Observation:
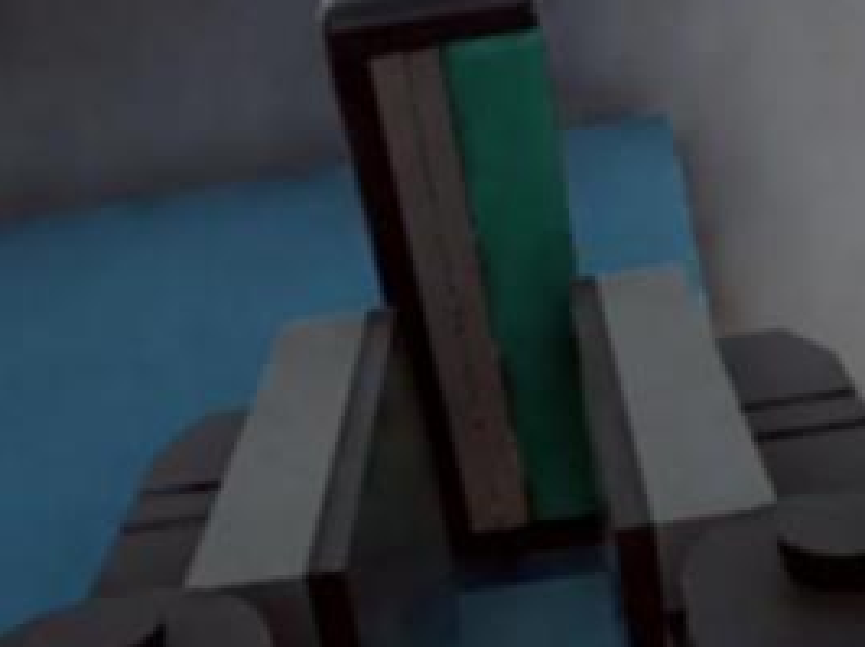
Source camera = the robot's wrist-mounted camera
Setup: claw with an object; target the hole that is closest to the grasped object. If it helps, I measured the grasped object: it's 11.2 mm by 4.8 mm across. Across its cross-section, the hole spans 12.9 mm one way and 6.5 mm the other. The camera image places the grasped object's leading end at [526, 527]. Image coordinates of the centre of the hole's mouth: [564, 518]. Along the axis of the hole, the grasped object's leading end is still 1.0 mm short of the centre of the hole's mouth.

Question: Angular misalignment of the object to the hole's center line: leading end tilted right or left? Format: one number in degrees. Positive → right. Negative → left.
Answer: -1
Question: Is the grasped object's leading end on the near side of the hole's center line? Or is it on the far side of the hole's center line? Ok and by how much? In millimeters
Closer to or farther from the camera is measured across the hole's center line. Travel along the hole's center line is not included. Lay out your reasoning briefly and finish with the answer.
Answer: Leading end at [526, 527], hole at [564, 518]
Gap along the axis ≈ 1.0 mm
Pushed straight in, it lands at [529, 538]
Its miss has a component of 12.9 px to the near side
Scale that way ≈ 9.21 px/mm
Offset = 12.9 / 9.21 = 1.4 mm
=> near side, 1.4 mm
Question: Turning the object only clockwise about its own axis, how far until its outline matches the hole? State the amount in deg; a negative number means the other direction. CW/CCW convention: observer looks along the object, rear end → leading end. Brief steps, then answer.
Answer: Across its leading end, its midline runs from [442, 538] to [611, 515]
Matched to the hole, that would run from [442, 537] to [611, 516]
So it's rolled about 1° counterclockwise
=> 1
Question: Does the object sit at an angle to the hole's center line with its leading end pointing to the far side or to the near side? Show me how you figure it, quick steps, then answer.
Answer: If it were straight, the object would be seen about 52° from end-on
It's seen about 45° from end-on
Its rear end leans 52 - 45 = 7° to the near side, so its leading end points to the far side
=> far side
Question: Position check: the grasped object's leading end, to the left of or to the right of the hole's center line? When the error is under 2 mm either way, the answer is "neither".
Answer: left
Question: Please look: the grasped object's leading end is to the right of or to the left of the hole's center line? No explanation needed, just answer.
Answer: left
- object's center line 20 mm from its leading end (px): [480, 286]
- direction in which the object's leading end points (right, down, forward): [0.14, 0.69, 0.71]
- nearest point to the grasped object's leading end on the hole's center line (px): [562, 506]
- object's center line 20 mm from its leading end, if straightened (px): [471, 263]
